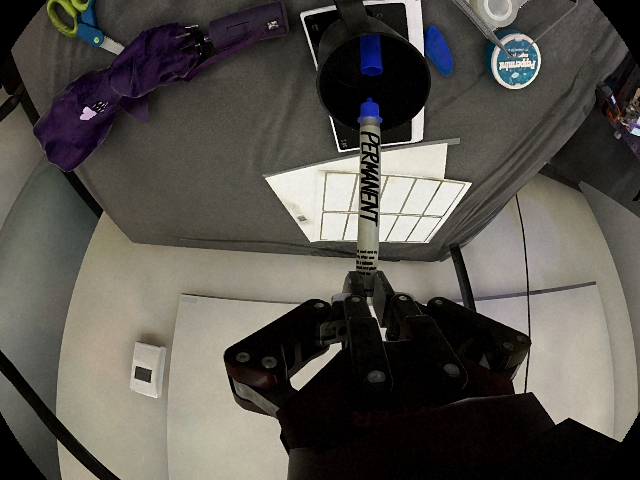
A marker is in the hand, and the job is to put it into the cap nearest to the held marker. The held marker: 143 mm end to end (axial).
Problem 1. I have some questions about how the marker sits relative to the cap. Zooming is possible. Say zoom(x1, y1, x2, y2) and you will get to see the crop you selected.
zoom(290, 40, 440, 190)
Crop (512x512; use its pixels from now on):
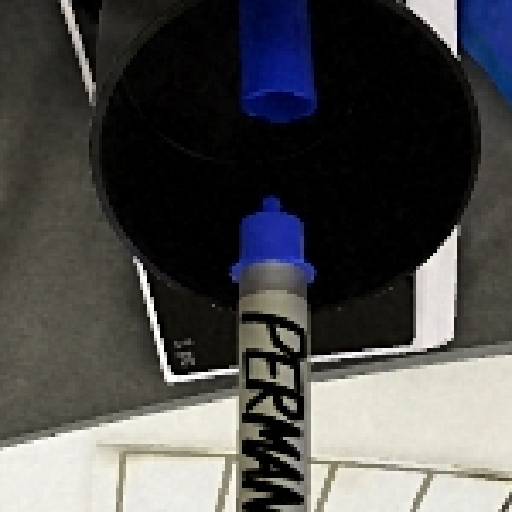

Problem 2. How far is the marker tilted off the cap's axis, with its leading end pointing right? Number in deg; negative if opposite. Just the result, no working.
-0.3

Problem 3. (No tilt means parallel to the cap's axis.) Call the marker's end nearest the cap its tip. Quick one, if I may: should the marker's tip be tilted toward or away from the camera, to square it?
Toward

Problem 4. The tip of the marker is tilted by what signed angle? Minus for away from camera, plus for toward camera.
-9.9°

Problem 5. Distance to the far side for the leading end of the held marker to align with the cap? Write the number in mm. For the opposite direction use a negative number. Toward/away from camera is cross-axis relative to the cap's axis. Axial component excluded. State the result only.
10.1

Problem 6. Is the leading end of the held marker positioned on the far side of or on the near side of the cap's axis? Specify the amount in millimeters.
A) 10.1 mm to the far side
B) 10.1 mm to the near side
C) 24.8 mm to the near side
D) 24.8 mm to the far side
B
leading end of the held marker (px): [270, 196]
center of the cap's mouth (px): [278, 105]
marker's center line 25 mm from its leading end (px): [273, 296]
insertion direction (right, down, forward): [0.01, -0.98, -0.20]
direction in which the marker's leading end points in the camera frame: [0.04, -1.00, -0.04]
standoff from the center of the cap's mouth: 28.2 mm
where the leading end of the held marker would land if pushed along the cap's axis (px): [267, 86]
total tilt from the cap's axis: 9.9°
